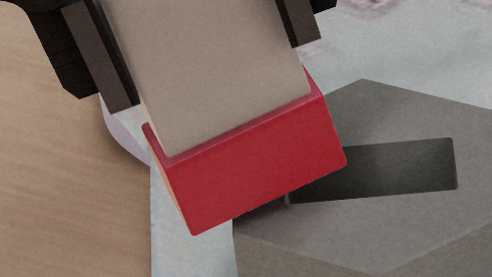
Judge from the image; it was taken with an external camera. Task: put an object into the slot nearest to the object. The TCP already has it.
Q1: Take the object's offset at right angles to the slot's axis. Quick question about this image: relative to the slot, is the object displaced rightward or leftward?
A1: It's displaced leftward.

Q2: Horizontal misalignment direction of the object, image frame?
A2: left

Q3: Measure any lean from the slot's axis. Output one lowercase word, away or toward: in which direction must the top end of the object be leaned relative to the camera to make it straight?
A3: away

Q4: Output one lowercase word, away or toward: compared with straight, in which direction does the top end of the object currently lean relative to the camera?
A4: toward

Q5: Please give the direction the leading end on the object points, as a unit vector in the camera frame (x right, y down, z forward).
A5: [0.28, 0.72, 0.64]

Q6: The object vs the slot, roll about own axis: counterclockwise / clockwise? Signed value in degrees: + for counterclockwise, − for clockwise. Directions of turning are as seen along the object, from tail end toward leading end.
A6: 18

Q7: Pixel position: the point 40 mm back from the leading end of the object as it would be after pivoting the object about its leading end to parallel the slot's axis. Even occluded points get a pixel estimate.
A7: [239, 31]

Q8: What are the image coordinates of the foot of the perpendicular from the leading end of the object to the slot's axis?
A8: [367, 152]

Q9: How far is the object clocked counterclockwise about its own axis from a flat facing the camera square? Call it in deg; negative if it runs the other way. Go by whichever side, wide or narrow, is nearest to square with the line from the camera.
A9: 6

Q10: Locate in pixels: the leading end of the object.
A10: [257, 179]

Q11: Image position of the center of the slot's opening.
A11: [369, 170]

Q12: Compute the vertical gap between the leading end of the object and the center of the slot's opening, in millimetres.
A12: 5 mm

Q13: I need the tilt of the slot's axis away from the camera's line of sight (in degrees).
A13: 52°

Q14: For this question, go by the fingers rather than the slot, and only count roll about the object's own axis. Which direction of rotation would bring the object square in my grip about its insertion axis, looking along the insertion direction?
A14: Clockwise

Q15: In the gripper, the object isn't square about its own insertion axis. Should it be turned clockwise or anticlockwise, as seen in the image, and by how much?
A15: clockwise, 8°

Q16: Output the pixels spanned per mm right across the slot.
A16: 4.5

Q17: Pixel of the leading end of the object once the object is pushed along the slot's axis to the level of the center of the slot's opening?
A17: [260, 197]

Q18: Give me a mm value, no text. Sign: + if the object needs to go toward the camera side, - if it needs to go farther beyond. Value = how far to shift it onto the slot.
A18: -5

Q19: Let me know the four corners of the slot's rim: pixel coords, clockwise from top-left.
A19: [283, 152], [452, 137], [458, 189], [285, 204]

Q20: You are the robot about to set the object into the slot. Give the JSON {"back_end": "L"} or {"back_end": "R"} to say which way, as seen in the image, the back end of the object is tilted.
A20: {"back_end": "L"}
